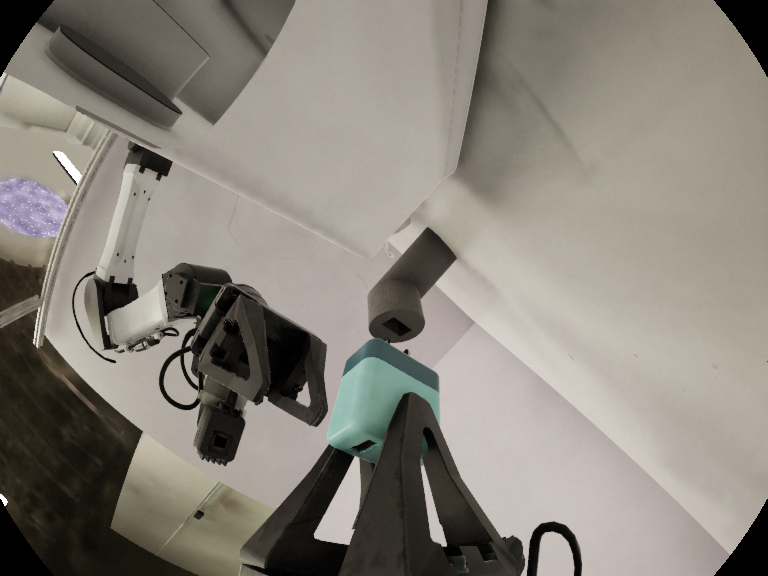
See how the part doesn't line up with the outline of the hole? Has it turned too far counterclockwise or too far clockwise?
counterclockwise

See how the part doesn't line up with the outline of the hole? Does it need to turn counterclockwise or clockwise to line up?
clockwise

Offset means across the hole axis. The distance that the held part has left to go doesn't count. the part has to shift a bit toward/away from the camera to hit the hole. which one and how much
toward, 2.2 mm

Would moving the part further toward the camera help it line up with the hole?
Yes

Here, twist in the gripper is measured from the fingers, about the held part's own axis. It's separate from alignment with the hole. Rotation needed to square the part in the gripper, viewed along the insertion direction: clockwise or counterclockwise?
Clockwise

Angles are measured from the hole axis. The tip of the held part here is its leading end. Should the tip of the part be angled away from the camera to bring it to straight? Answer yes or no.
no

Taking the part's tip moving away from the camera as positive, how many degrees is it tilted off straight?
13°

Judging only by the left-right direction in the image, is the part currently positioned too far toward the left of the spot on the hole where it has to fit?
Yes

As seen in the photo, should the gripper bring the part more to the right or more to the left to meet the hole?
It should bring it more to the right.

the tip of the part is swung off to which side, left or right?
right
